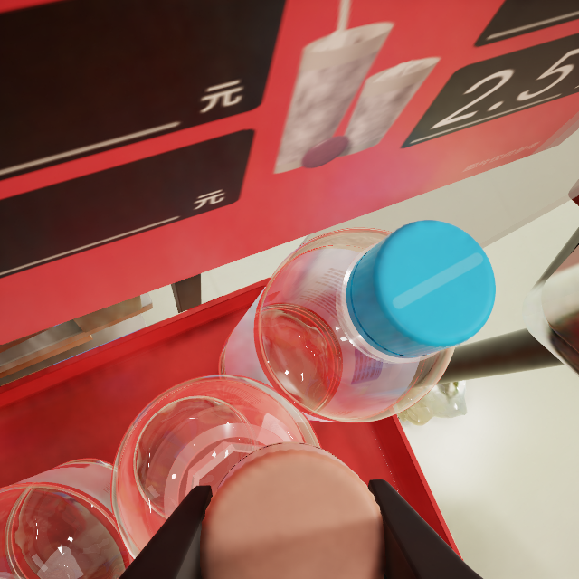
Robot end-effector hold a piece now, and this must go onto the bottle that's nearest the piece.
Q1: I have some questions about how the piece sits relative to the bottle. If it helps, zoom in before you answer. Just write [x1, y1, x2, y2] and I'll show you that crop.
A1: [90, 249, 420, 579]
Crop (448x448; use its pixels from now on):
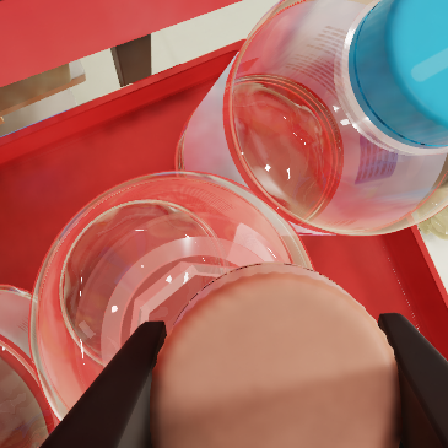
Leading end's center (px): [272, 374]
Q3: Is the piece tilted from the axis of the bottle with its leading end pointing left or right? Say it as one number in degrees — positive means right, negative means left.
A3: 10.0
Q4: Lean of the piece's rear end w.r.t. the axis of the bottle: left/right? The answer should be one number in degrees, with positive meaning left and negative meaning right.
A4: 10.0
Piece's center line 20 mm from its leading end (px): [277, 407]
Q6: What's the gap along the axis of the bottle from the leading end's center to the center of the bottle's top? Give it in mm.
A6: Unclear from nearly end-on: about 0 to 9 mm. A look from the side would help.
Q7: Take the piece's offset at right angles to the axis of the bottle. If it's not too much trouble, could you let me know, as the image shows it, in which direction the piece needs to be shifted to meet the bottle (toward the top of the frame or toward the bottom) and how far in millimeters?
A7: Toward the top of the frame, 3 mm
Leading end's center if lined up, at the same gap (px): [221, 356]
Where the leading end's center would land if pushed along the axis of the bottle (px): [263, 367]
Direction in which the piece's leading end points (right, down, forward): [-0.03, 0.20, 0.98]
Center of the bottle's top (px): [215, 350]
